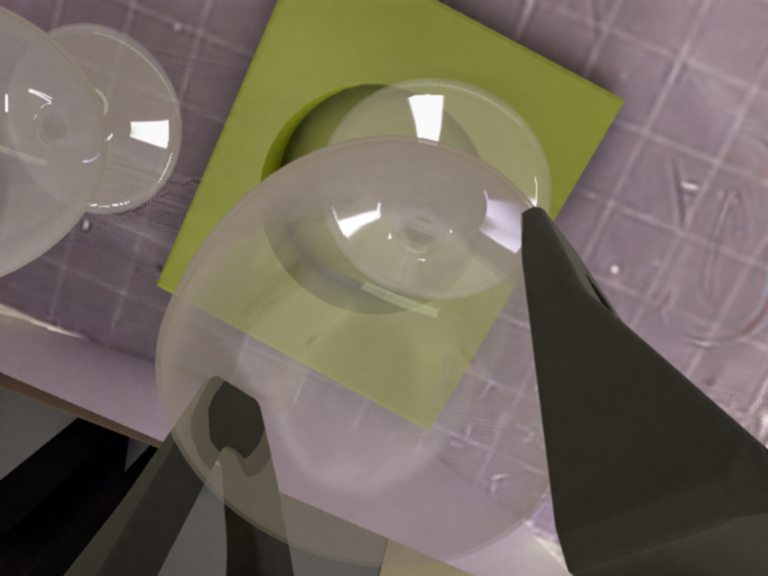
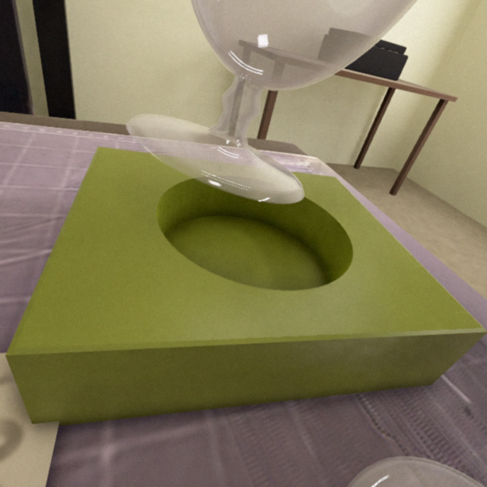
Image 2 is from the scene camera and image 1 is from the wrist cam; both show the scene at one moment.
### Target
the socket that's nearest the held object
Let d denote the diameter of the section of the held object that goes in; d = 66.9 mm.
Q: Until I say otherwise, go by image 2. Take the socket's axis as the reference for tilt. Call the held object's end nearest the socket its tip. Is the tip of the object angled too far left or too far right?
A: Too far left
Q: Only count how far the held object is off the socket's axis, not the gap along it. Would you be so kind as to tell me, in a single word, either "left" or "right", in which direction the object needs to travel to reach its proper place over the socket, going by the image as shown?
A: right
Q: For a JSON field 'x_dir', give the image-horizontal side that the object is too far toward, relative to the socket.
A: left
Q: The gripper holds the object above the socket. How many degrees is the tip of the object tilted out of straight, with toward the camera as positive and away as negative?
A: +6.6°
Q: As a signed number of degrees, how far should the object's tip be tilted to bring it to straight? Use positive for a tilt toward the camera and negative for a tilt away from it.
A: -6.6°
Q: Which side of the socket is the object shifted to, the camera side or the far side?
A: The far side, 11 mm.
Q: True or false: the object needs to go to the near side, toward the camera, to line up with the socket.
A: True
